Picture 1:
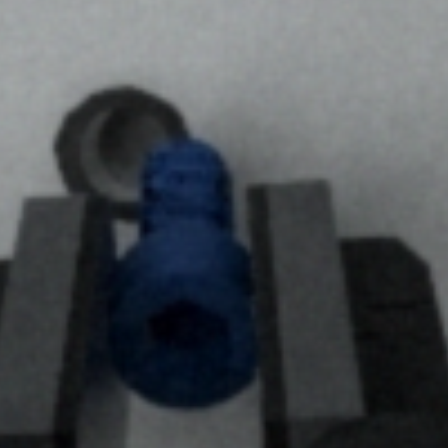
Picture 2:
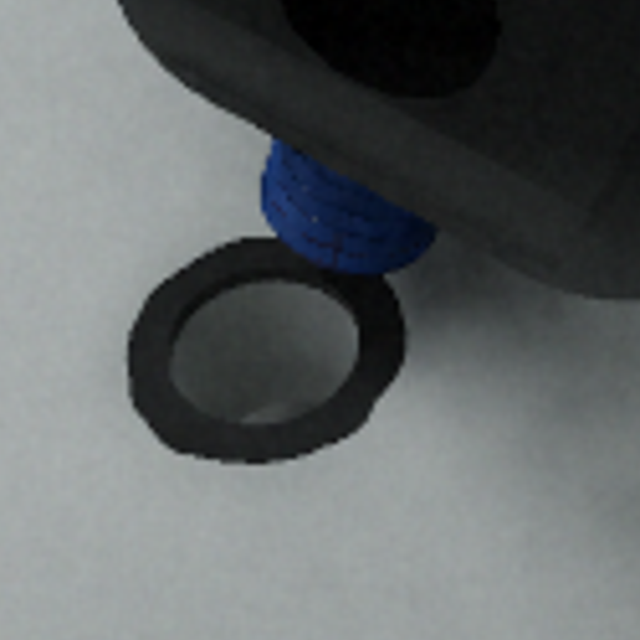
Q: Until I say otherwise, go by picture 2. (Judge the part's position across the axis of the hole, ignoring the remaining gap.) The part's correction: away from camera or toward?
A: Toward the camera.
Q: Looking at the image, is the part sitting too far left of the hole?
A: No
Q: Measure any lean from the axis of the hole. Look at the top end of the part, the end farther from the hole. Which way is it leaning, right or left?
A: Right
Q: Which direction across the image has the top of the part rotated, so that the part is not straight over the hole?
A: Right
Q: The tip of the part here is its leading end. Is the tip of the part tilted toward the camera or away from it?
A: away
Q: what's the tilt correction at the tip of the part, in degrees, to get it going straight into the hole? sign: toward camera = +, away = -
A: +7°
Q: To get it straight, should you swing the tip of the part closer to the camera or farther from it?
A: closer
